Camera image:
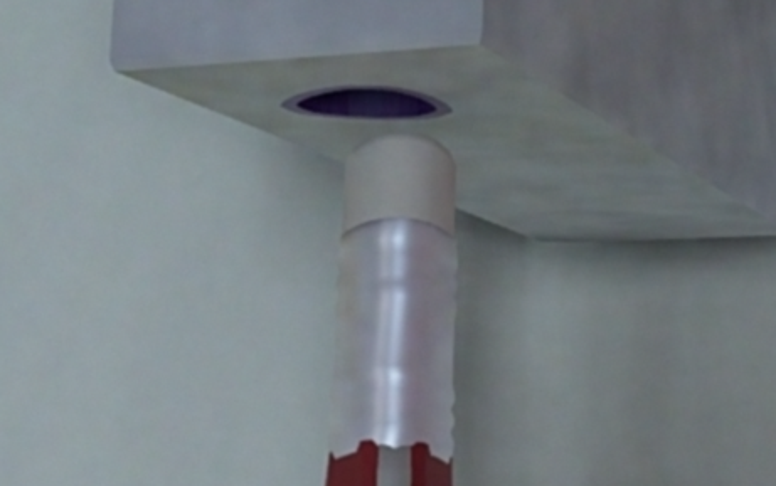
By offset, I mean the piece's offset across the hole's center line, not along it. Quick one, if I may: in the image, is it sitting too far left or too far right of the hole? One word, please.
right
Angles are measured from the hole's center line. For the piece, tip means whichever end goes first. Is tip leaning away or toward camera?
away
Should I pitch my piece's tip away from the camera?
No.
